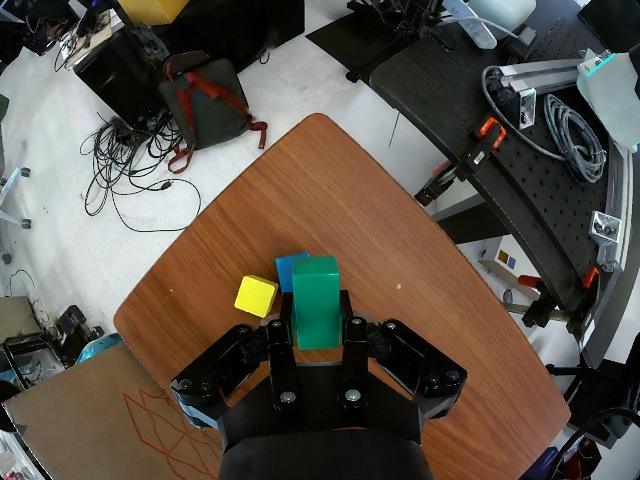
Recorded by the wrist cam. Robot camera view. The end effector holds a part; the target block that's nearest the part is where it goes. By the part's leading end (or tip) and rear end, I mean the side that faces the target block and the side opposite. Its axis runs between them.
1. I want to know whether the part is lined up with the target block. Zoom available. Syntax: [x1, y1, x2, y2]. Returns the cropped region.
[260, 210, 400, 350]
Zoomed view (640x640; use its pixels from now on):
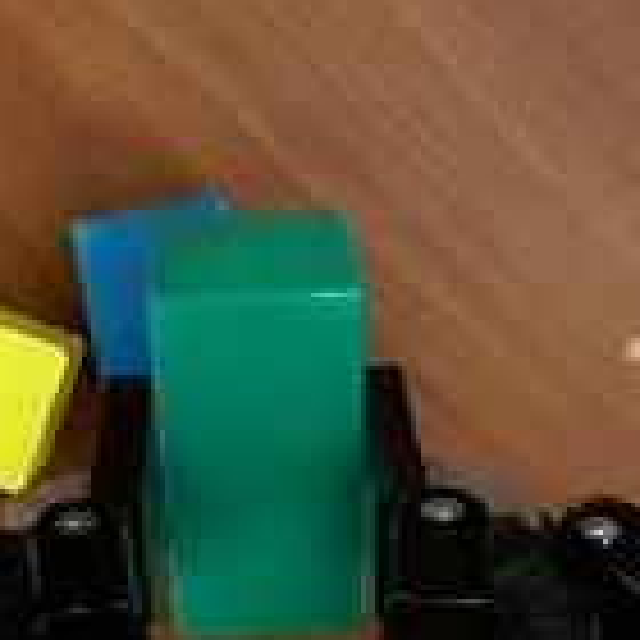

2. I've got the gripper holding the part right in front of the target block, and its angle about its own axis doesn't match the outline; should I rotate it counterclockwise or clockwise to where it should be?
Rotate it 10° counterclockwise.

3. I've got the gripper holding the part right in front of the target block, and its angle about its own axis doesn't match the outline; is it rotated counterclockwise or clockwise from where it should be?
It's rotated 10° clockwise from where it should be.

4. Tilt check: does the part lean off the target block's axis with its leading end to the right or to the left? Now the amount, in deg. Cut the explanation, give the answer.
left, 1°

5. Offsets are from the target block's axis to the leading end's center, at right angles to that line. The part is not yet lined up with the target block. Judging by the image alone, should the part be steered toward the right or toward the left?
Toward the left

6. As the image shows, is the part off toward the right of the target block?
Yes

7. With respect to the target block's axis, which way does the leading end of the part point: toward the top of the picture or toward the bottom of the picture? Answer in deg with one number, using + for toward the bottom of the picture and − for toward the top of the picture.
-24

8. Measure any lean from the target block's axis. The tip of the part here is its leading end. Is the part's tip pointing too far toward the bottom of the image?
No
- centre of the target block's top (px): (178, 368)
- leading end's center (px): (256, 379)
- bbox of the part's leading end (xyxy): [155, 205, 345, 530]
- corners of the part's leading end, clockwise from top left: (155, 212), (345, 205), (345, 523), (179, 530)
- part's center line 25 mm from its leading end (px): (259, 465)
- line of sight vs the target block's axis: 6°
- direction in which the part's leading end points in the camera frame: [-0.03, -0.32, 0.95]

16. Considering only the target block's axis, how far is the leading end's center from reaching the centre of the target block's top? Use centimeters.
Can't tell exactly when looking along the axis: roughly 0.50 to 2.90 cm. A look from the side would help.
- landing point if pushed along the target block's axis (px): (255, 366)
